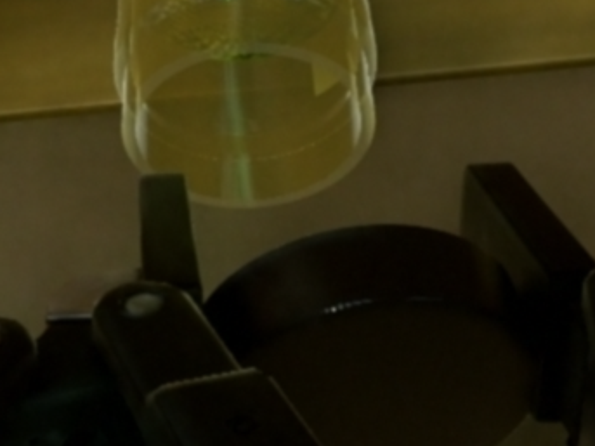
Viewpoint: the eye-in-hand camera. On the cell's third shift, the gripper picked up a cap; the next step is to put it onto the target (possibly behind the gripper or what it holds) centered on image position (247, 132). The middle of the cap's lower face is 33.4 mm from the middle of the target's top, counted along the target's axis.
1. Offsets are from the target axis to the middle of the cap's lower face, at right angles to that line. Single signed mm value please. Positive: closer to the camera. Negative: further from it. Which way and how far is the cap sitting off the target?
-4.4

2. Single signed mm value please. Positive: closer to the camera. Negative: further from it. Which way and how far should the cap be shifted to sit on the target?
4.4

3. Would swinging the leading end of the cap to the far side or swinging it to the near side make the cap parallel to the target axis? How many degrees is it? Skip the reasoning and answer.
Near side, 6°
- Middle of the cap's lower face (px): [351, 333]
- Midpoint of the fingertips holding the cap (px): [321, 226]
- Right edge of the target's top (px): [376, 121]
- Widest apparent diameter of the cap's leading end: 332 px
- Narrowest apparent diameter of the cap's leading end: 195 px
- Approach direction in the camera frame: [0.02, -0.76, 0.65]
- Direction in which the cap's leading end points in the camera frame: [-0.06, -0.68, 0.73]
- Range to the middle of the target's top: 16.9 cm
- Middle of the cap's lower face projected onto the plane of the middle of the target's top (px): [328, 144]
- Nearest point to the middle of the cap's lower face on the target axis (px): [258, 322]
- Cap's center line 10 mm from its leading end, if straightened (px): [359, 401]
